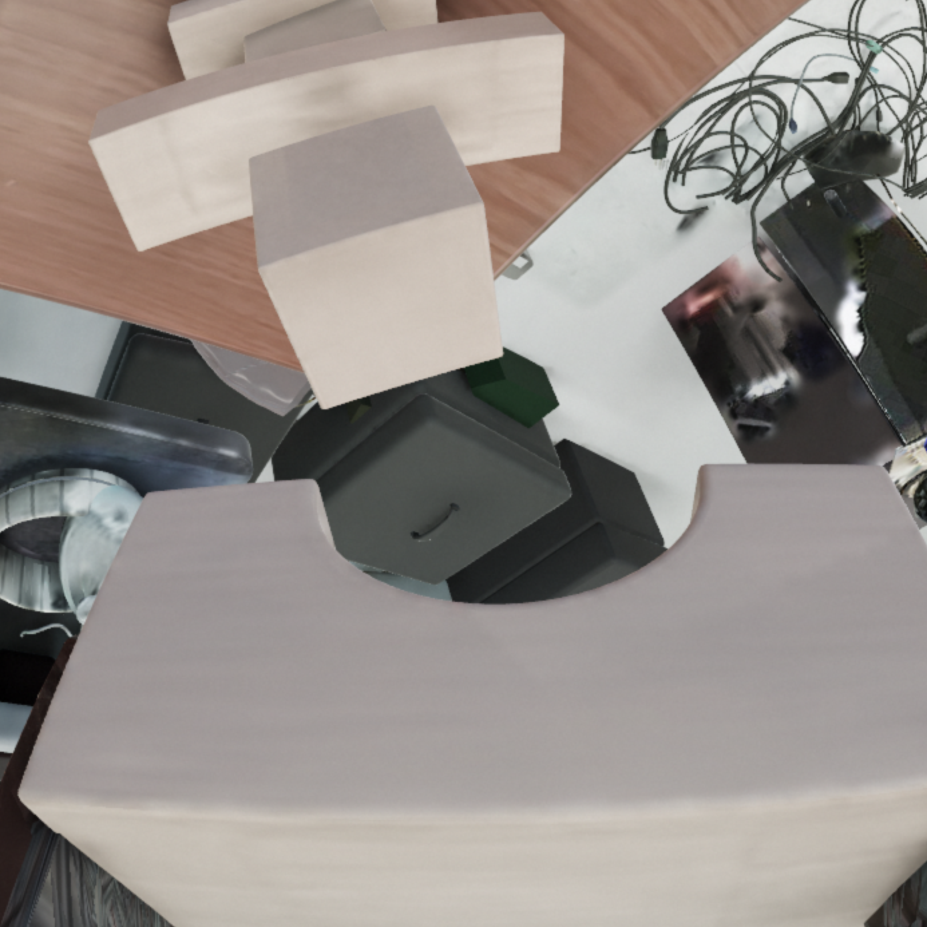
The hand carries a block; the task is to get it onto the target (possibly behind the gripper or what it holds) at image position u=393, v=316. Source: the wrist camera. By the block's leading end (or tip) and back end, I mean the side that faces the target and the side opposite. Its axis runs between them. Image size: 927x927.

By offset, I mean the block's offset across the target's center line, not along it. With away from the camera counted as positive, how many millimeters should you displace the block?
11 mm

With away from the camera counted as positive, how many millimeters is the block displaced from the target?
-11 mm

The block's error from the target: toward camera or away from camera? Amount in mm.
Toward camera, 11 mm.

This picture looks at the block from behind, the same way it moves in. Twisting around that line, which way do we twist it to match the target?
Counterclockwise.

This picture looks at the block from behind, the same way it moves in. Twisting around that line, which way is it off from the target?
Clockwise.

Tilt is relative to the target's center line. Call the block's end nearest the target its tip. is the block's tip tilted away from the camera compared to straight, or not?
yes

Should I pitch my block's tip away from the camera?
No.

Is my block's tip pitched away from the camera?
Yes.

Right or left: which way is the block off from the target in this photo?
It's off to the right.

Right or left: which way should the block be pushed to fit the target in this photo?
It should be pushed to the left.

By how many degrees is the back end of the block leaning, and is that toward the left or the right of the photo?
13°, toward the left.

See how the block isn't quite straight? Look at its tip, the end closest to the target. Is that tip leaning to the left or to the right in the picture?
Right
